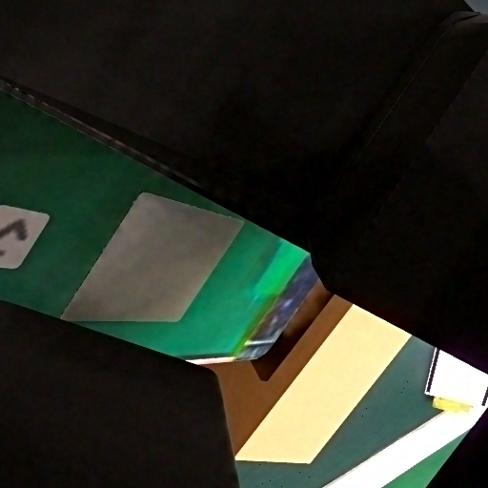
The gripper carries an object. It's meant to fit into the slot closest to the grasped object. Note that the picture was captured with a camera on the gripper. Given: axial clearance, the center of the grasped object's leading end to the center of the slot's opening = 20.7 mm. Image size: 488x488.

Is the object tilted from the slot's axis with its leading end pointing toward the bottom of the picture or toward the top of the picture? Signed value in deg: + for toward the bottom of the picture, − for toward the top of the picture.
-8
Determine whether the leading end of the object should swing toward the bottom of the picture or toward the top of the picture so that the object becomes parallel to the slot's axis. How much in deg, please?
down, 8°
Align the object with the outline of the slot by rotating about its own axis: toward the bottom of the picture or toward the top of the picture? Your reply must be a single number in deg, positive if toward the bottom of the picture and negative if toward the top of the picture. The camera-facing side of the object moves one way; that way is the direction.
2
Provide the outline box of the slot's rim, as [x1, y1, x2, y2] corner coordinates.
[244, 223, 369, 386]
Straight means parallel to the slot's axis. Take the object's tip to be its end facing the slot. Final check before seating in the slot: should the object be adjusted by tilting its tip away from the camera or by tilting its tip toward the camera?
It should be adjusted by tilting its tip 16° toward the camera.
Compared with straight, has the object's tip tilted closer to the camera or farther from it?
Farther from the camera.
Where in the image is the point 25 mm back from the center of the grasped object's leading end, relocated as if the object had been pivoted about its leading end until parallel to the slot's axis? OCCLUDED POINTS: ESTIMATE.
(240, 248)
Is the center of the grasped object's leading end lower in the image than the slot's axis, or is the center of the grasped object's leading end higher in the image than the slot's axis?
higher
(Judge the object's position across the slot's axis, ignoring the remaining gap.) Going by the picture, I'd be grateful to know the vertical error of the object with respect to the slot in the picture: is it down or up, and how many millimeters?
Up, 7.9 mm
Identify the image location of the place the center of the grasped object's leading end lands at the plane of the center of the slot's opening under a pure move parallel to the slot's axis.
(344, 294)
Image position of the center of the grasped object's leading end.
(302, 275)
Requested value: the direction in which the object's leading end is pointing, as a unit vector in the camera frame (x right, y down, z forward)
[0.43, 0.21, 0.88]
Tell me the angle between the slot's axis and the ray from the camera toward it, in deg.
46°
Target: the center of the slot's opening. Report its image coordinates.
(303, 302)
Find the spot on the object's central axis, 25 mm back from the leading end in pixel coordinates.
(253, 266)
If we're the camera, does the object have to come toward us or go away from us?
away from us
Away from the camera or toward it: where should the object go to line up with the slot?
Away from it
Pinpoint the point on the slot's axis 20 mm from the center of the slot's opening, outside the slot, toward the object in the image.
(262, 286)
